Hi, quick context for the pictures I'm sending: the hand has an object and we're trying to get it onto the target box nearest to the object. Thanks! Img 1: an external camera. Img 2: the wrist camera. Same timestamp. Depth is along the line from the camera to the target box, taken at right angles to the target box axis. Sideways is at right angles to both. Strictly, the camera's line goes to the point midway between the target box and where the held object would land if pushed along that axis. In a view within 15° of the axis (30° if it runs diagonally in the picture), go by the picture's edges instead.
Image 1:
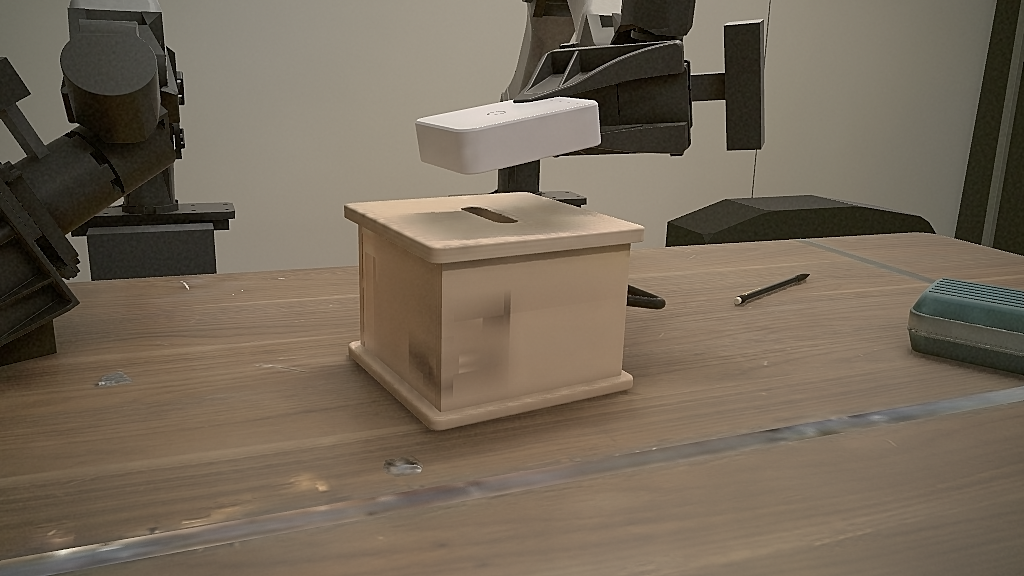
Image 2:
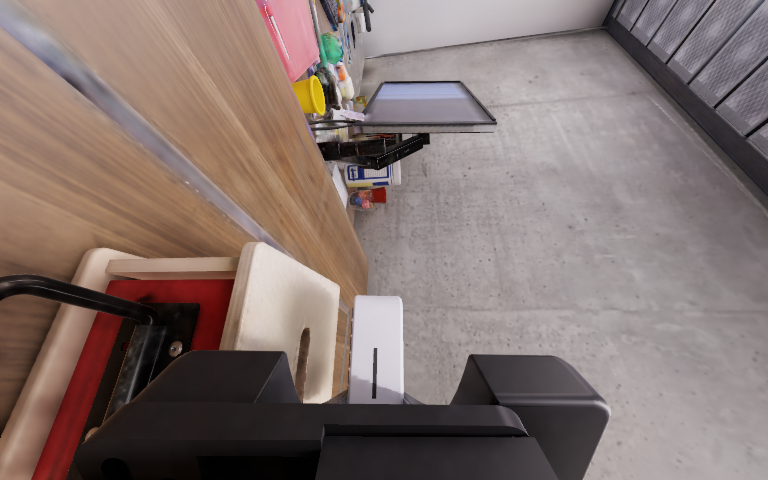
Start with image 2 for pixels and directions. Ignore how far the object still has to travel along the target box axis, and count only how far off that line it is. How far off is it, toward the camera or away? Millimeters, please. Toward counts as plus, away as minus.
+11.0 mm
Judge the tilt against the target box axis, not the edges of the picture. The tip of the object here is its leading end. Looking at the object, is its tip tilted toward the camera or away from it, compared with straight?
toward
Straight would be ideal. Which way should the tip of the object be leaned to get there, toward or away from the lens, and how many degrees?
Away from the lens, 10°
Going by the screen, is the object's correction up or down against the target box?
The correction is down on the screen.
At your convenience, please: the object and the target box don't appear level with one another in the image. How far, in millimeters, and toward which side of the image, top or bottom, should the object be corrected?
Toward the bottom, 7.5 mm
